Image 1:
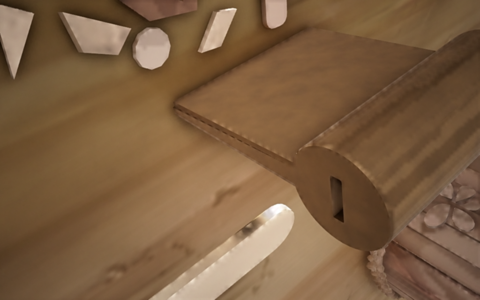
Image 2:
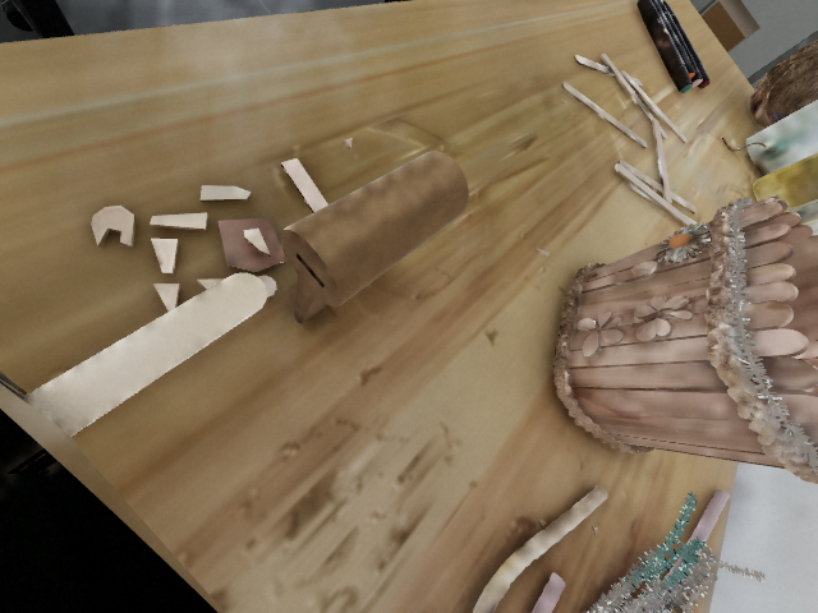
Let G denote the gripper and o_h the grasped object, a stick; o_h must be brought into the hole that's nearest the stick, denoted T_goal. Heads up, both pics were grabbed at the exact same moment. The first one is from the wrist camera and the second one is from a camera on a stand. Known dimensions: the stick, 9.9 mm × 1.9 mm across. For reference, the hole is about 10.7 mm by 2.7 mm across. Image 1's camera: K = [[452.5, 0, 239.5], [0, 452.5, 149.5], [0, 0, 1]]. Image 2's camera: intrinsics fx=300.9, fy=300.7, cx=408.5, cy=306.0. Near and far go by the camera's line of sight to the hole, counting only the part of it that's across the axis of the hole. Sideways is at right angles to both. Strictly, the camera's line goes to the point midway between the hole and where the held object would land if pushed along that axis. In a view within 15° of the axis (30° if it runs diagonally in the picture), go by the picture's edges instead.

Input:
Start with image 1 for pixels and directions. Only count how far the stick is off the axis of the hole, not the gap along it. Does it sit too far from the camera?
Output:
No.
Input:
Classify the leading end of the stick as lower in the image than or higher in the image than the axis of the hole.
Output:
Higher
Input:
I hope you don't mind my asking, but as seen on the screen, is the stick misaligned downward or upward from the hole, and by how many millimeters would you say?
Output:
Upward, 3.1 mm
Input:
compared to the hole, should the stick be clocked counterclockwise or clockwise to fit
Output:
counterclockwise
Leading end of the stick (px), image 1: (291, 214)
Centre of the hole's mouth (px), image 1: (337, 199)
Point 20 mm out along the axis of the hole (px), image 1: (258, 265)
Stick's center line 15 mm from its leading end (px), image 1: (223, 268)
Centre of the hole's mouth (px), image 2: (310, 270)
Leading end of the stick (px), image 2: (262, 282)
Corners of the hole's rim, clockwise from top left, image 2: (296, 252), (324, 285), (323, 288), (296, 256)
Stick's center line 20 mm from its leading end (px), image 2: (178, 335)
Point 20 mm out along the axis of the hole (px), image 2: (237, 317)
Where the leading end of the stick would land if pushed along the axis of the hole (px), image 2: (299, 259)
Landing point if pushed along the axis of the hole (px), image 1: (332, 181)
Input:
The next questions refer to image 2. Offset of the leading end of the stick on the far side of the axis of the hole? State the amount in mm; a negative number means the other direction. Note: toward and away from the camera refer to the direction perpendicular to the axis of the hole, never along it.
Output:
1.9
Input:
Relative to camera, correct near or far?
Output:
Near
